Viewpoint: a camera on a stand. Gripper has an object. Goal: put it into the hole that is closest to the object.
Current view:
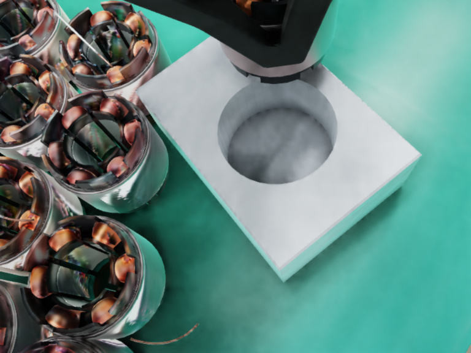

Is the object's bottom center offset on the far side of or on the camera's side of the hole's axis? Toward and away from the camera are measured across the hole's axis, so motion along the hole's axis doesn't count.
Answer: Far side
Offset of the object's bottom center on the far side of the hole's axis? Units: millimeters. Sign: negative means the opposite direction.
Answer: 34.1
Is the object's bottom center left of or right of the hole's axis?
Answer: Right
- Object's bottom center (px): (276, 39)
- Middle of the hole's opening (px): (276, 128)
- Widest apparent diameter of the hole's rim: 120 px
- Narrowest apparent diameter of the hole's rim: 106 px
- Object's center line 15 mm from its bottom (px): (275, 13)
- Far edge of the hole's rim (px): (271, 77)
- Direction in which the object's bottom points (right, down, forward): [0.13, 0.35, 0.93]
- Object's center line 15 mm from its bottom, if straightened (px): (274, 13)
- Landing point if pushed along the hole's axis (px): (277, 54)
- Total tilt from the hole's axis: 1°
